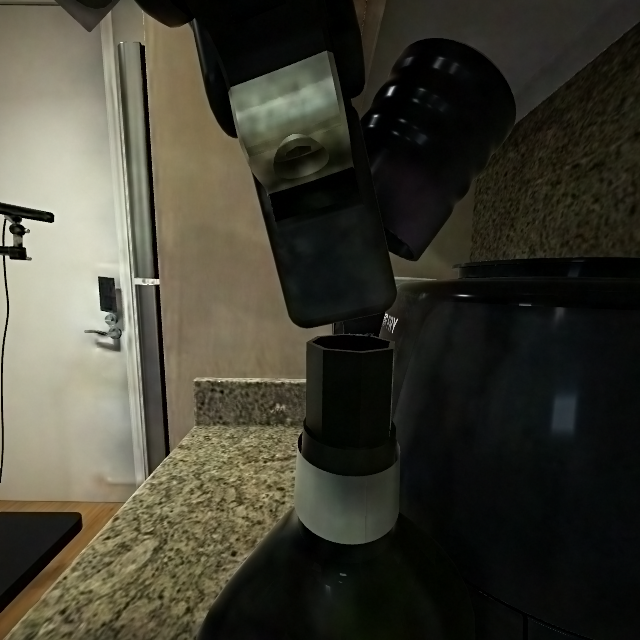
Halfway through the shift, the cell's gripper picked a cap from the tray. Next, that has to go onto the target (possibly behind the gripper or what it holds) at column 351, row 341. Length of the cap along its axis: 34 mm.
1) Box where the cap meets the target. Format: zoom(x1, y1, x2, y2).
zoom(210, 100, 590, 480)
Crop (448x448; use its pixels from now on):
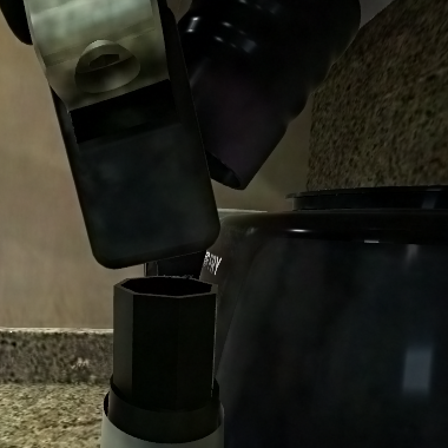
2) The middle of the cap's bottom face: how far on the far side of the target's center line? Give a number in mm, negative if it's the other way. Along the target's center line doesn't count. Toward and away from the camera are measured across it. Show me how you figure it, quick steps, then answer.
Lower end at [184, 151], target at [166, 285]
Gap along the axis ≈ 30.9 mm
Pushed straight on, it lands at [179, 289]
Its miss has a component of 4.1 px nearer to the camera
Scale that way ≈ 0.87 px/mm
Offset = 4.1 / 0.87 = 4.7 mm
Answer: -4.7
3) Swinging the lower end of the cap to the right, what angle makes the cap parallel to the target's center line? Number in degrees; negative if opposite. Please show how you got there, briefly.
Lower end at [184, 151]
30 mm back along its center line: [270, 19]
If it were straight, that would be at [189, 0]
The difference has a component of 82.7 px to the right
At about 5.09 px/mm, that's 82.7 / 5.09 = 16.2 mm
Its tail end leans asin(16.2 / 30) = 33° that way, so its lower end points to the left
Answer: 33
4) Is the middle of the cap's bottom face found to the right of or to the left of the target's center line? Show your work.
Lower end at [184, 151], target at [166, 285]
Gap along the axis ≈ 30.9 mm
Pushed straight on, it lands at [179, 289]
Its miss has a component of 12.9 px to the right
Scale that way ≈ 4.25 px/mm
Offset = 12.9 / 4.25 = 3.0 mm
Answer: Right
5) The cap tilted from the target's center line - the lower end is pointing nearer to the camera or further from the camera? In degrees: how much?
Further, 1°
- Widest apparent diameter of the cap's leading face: 145 px
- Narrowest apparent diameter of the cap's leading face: 25 px
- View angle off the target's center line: 78°
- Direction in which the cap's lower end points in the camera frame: [-0.55, 0.82, 0.20]
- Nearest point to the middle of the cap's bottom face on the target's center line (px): [170, 155]
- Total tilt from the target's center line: 33°
